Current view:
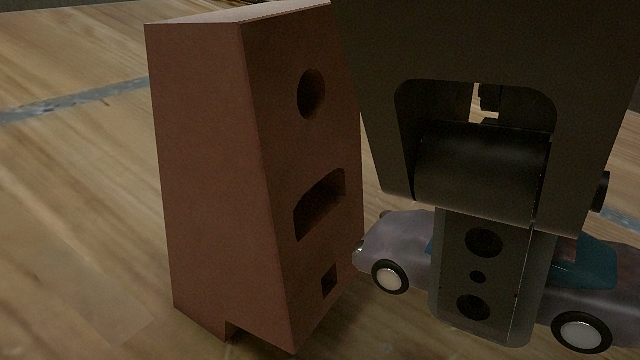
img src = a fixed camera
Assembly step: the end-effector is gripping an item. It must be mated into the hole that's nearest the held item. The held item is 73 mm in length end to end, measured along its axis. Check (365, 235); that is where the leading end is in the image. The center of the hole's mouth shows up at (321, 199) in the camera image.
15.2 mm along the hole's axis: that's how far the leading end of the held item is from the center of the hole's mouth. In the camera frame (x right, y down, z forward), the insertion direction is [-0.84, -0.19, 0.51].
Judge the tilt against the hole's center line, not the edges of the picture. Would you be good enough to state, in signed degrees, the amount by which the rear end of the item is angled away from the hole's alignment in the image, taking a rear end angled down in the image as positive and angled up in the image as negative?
-3°
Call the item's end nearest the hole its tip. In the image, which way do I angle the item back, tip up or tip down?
Tip up
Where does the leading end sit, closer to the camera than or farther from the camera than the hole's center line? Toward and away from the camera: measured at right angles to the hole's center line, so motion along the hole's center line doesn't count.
farther
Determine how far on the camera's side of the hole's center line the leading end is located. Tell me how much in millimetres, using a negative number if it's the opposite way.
-5.6
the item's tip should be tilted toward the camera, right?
yes
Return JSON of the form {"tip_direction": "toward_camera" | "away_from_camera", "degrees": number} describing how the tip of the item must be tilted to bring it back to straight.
{"tip_direction": "toward_camera", "degrees": 2}
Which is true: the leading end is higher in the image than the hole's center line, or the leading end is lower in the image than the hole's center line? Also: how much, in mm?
lower, 7.4 mm
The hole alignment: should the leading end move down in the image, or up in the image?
up
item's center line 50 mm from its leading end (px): (549, 278)
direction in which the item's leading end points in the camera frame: [-0.84, -0.13, 0.53]
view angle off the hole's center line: 61°
